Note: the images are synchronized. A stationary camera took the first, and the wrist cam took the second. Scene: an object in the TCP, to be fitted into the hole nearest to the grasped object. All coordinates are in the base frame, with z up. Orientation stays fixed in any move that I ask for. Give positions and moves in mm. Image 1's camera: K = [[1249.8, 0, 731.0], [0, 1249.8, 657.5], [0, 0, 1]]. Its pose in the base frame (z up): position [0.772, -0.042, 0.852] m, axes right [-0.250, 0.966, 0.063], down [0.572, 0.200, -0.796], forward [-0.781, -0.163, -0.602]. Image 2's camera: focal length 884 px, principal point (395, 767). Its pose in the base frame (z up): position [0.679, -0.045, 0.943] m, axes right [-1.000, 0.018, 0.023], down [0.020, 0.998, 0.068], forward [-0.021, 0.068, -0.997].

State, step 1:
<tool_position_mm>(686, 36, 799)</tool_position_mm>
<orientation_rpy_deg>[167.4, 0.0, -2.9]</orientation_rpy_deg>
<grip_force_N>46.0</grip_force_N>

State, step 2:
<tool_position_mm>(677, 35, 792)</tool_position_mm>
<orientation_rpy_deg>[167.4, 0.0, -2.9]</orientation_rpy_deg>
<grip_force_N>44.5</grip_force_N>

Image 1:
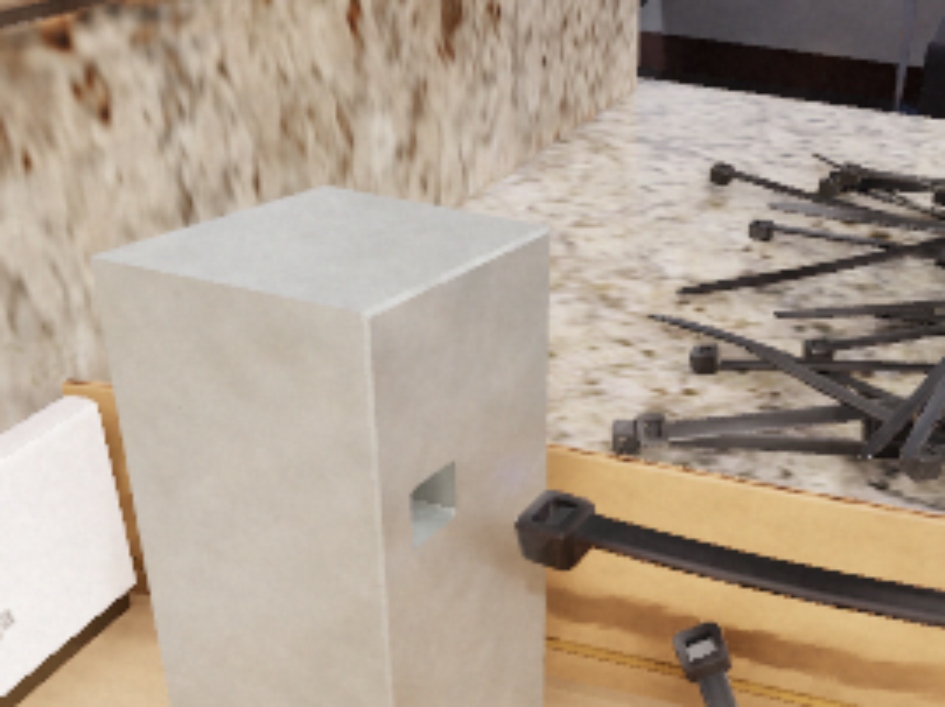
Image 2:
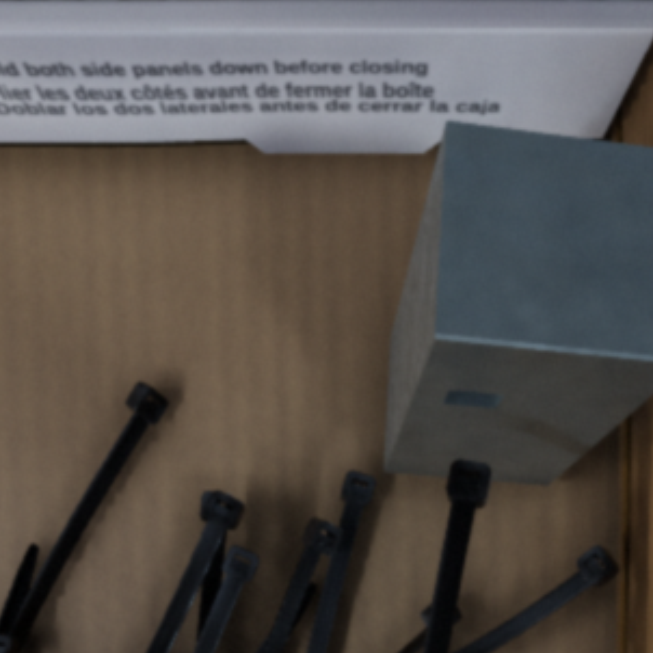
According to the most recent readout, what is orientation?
[167.4, 0.0, -2.9]
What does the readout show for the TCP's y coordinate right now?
35
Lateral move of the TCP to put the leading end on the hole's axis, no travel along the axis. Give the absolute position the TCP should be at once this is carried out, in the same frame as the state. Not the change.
(677, 35, 792)
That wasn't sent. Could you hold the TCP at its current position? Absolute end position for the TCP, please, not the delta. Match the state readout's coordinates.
(677, 35, 792)
